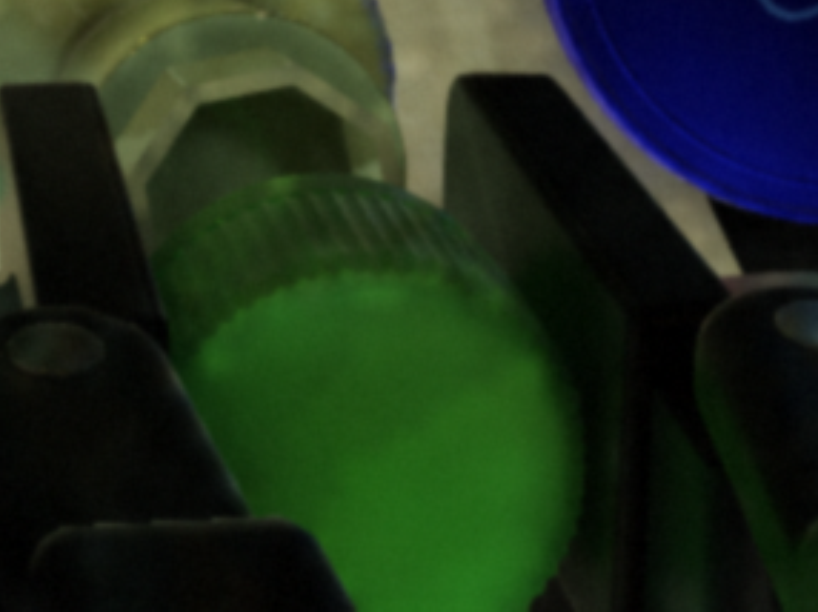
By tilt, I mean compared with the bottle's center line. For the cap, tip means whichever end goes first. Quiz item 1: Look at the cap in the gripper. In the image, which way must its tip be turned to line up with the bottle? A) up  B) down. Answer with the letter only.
B
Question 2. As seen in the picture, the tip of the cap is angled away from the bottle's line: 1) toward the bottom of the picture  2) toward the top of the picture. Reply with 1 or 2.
2
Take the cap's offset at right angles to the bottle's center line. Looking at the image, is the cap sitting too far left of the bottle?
Yes
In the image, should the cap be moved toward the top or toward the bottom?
Top
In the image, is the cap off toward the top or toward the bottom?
Bottom
